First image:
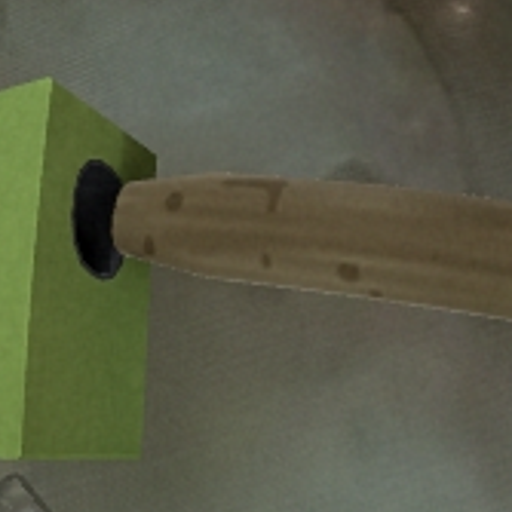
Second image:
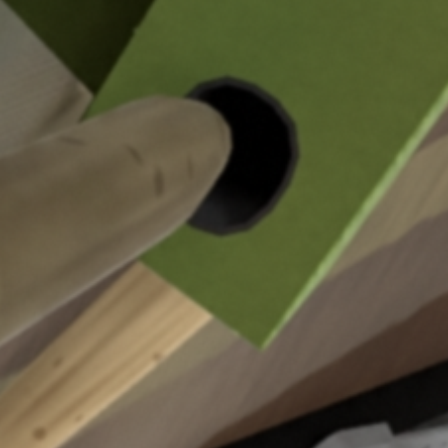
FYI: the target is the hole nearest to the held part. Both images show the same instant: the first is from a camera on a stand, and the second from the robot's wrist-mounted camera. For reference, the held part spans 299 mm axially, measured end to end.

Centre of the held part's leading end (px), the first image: x=129, y=218
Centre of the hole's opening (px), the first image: x=101, y=219
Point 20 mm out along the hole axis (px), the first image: x=189, y=208
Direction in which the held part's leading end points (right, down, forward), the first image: [-0.88, -0.18, 0.45]
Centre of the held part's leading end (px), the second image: x=184, y=150
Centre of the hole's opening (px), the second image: x=223, y=157
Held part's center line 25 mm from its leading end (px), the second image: x=138, y=175
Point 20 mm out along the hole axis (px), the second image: x=179, y=195
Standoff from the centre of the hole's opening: 3.7 mm
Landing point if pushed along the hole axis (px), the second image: x=192, y=143
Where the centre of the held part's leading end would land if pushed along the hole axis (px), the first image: x=114, y=220
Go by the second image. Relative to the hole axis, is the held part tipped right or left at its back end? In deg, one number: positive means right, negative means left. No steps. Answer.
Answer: 4
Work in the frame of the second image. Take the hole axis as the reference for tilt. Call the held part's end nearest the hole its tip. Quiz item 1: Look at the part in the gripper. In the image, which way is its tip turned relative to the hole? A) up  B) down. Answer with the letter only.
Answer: B
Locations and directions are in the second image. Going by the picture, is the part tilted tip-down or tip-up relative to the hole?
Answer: tip-down
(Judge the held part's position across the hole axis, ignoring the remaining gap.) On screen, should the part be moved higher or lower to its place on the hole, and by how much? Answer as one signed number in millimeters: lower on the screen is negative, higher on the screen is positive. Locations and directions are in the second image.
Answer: -1.5 mm
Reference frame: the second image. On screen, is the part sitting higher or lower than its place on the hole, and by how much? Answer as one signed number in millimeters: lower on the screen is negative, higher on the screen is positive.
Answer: +1.5 mm
